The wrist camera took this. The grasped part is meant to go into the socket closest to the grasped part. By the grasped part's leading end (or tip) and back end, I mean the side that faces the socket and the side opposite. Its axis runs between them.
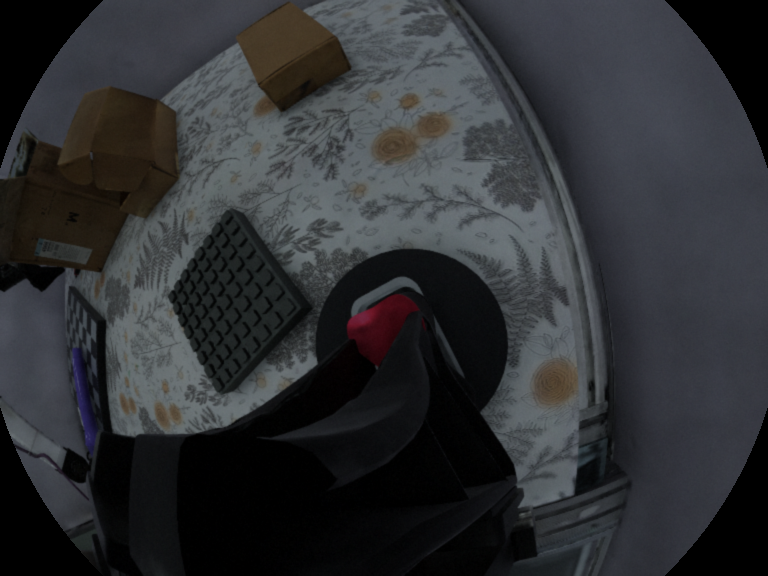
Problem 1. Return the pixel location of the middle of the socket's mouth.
x=407, y=348
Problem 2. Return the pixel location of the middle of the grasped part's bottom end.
x=417, y=365
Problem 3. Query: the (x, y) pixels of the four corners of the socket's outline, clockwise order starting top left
x=351, y=310, x=409, y=278, x=465, y=386, x=404, y=414
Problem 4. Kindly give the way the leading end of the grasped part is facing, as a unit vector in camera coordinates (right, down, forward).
[0.26, -0.02, 0.97]
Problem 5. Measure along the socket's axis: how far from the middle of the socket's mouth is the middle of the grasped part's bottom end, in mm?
Unclear from nearly end-on: about 21 to 39 mm. A look from the side would help.
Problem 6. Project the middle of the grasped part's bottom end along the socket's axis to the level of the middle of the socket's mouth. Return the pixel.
x=421, y=356
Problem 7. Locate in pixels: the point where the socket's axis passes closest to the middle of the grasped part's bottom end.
x=400, y=356
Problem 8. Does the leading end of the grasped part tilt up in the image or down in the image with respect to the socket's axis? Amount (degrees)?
up, 5 degrees
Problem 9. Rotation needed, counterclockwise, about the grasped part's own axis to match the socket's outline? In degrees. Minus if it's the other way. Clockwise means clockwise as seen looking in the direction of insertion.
0
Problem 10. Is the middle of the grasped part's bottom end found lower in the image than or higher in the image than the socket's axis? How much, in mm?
lower, 4.8 mm
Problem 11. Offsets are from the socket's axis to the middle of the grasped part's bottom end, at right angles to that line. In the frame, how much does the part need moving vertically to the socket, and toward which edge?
4.8 mm, toward the top edge
